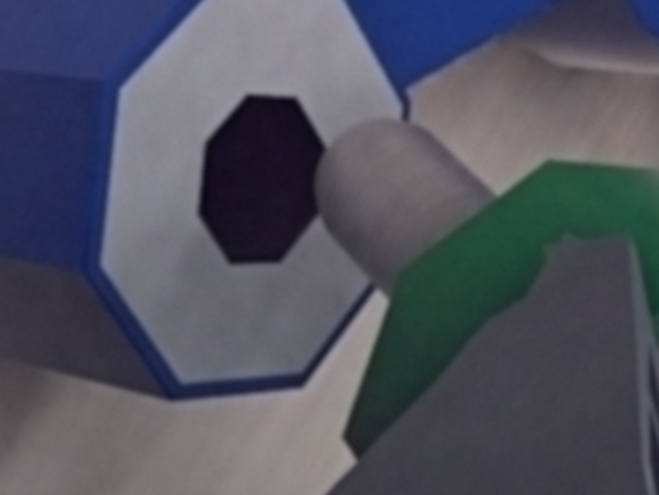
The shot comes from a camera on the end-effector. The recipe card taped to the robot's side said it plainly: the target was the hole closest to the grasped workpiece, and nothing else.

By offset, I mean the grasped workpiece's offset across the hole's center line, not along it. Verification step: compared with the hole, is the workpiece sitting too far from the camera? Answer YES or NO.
YES
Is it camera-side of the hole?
No.
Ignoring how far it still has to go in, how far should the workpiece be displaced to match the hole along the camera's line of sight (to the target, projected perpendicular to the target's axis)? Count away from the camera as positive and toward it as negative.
-1.1 mm
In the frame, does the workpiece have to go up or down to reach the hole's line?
It has to go down in the frame.
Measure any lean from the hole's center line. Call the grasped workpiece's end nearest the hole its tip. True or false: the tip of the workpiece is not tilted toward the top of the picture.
False
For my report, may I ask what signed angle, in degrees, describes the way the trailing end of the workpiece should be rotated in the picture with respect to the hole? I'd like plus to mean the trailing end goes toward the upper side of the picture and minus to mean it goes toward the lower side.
+23.5°
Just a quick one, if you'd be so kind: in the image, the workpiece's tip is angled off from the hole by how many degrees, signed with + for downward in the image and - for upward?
-23.5°
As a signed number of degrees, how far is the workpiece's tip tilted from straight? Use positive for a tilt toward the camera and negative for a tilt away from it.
-12.5°
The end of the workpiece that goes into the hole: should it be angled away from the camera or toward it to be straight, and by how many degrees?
Toward the camera, 12.5°
